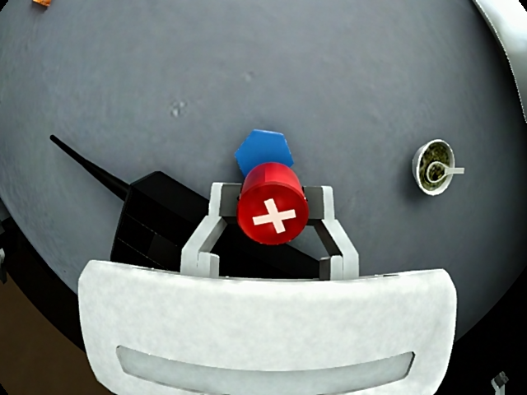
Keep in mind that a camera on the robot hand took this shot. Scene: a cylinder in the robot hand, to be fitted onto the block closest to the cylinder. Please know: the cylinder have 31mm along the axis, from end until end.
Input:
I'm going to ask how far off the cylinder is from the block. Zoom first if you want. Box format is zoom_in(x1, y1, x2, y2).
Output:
zoom_in(170, 100, 350, 280)
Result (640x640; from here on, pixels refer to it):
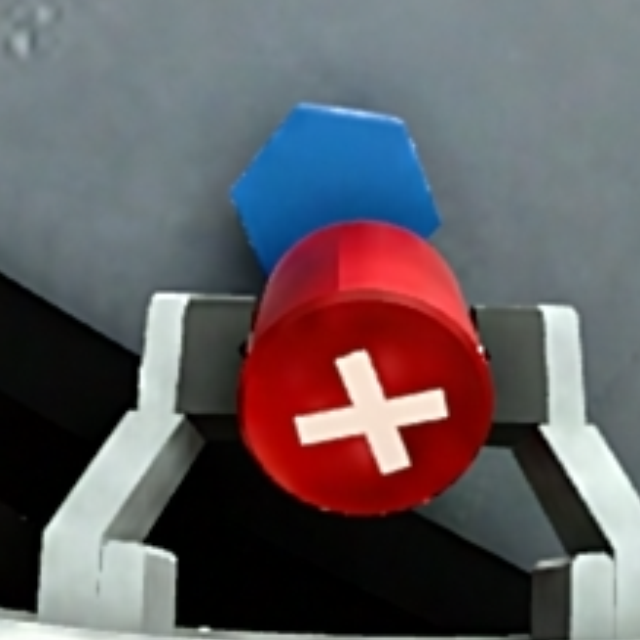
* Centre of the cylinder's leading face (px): (362, 317)
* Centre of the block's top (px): (336, 207)
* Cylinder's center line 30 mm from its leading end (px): (365, 411)
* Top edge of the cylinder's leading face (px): (363, 219)
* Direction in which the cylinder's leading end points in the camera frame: [0.02, -0.40, 0.91]

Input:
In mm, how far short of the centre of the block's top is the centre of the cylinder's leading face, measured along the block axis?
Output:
Can't tell exactly when looking along the axis: about 0 to 13 mm. A look from the side would help.
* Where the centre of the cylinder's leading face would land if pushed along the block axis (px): (361, 312)
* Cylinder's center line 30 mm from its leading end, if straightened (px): (370, 390)

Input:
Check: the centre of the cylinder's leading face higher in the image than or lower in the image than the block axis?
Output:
Lower

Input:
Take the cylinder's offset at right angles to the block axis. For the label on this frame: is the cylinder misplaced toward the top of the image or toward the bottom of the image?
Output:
Bottom

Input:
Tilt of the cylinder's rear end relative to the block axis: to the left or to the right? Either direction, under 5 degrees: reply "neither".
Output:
neither

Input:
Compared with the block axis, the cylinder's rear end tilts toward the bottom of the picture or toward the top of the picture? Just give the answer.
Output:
Down

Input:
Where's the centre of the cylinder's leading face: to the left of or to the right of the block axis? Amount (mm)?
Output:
Right, 4.0 mm
